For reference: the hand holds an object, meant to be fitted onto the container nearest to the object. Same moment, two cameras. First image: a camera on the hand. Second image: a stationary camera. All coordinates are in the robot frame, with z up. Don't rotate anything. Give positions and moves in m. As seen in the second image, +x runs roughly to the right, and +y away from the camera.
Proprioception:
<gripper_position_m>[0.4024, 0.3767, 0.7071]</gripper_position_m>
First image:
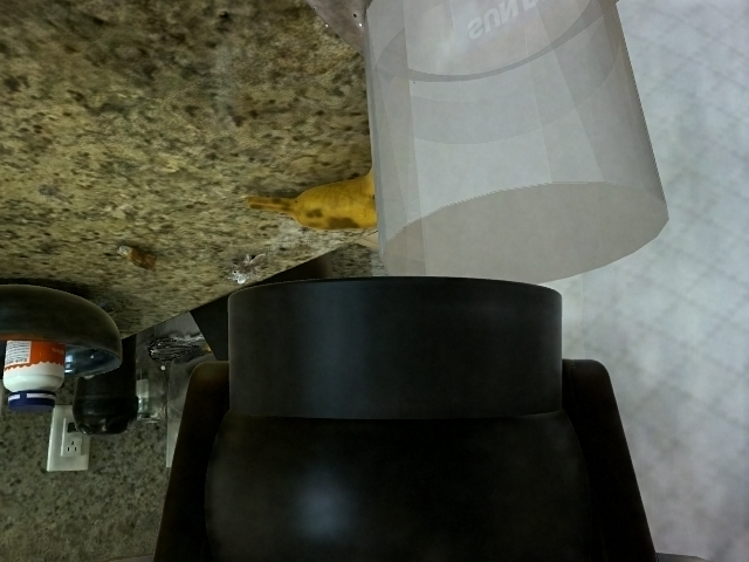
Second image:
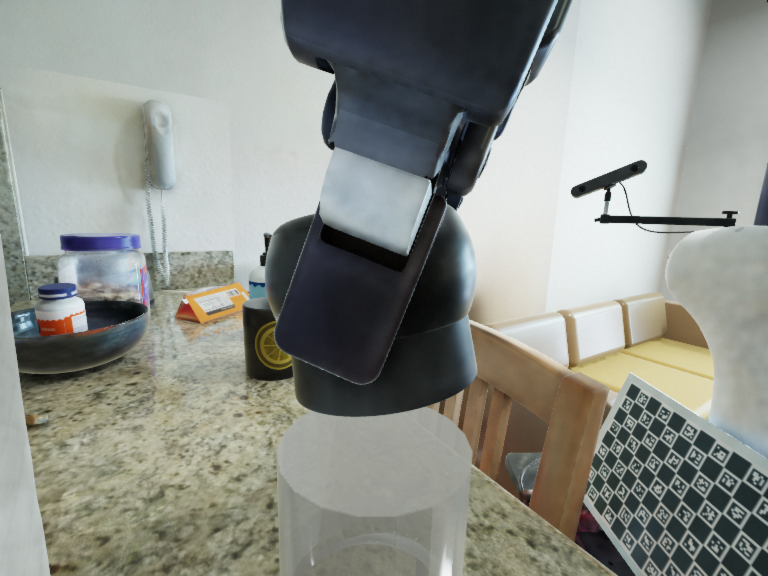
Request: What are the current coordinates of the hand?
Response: [0.4024, 0.3767, 0.7071]
